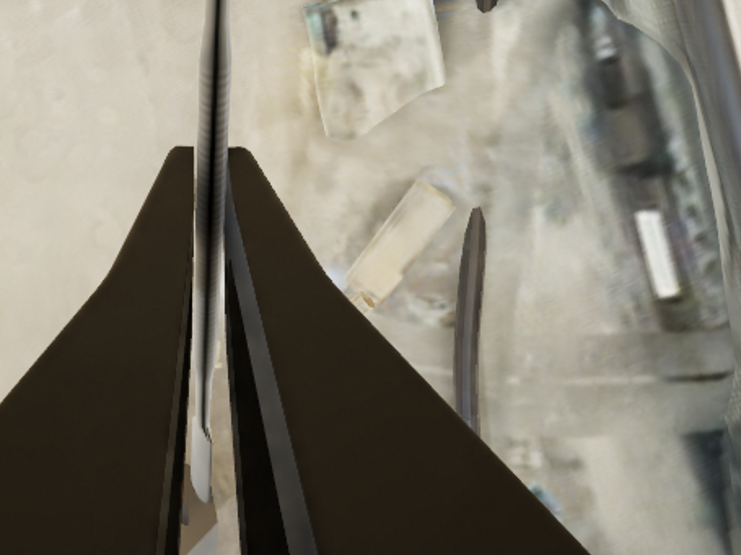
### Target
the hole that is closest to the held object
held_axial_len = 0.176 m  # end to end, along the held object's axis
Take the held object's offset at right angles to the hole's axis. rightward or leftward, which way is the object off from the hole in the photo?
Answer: rightward
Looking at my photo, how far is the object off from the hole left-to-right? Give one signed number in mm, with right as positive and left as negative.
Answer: +5.1 mm
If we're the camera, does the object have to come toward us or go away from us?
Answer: toward us
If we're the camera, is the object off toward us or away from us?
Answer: away from us
